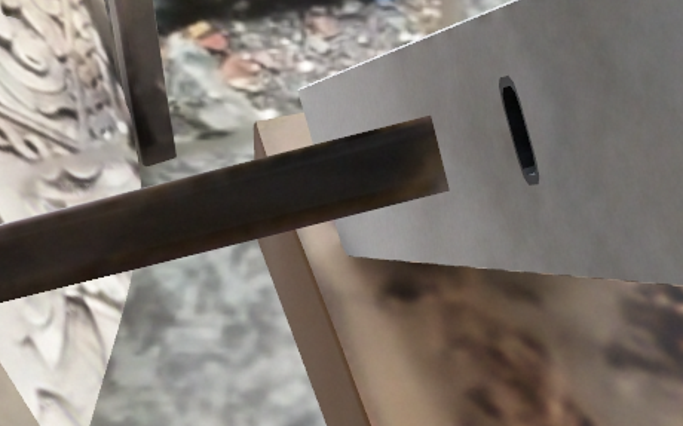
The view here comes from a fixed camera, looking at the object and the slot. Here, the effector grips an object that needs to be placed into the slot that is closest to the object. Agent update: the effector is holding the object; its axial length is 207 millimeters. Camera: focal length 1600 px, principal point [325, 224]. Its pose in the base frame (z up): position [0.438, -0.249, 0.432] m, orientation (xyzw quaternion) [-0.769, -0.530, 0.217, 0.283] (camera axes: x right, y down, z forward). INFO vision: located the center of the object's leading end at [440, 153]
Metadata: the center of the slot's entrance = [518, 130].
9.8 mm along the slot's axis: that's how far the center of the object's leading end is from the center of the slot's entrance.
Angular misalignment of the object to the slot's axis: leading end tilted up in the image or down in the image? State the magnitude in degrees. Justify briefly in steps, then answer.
Leading end at [440, 153]
30 mm back along its center line: [184, 217]
If it were straight, that would be at [187, 226]
The difference has a component of 10.1 px up in the image
At about 8.95 px/mm, that's 10.1 / 8.95 = 1.1 mm
Its rear end leans asin(1.1 / 30) = 2° that way, so its leading end points down in the image
Answer: 2 degrees down

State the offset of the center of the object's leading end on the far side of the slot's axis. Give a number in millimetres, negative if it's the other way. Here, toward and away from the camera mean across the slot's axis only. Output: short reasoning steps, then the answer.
Leading end at [440, 153], slot at [518, 130]
Gap along the axis ≈ 9.8 mm
Pushed straight in, it lands at [518, 130]
Its miss has a component of 0.1 px closer to the camera
Scale that way ≈ 2.91 px/mm
Offset = 0.1 / 2.91 = 0.0 mm
Answer: 0.0

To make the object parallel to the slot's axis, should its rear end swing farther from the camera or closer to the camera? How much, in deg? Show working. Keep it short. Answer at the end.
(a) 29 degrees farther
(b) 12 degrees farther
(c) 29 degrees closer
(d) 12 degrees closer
If it were straight, the object would be seen about 74° from end-on
It's seen about 86° from end-on
Its rear end leans 86 - 74 = 12° farther from the camera, so its leading end points closer to the camera
Answer: d

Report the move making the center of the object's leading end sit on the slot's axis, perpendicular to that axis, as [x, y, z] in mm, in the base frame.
[0.0, 0.0, -0.1]

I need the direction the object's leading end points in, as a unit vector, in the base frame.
[0.17, 0.98, 0.13]

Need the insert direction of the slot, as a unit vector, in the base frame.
[0.00, 1.00, 0.00]
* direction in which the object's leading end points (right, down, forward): [0.97, -0.24, -0.01]
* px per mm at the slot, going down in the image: 8.7
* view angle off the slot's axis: 71 degrees
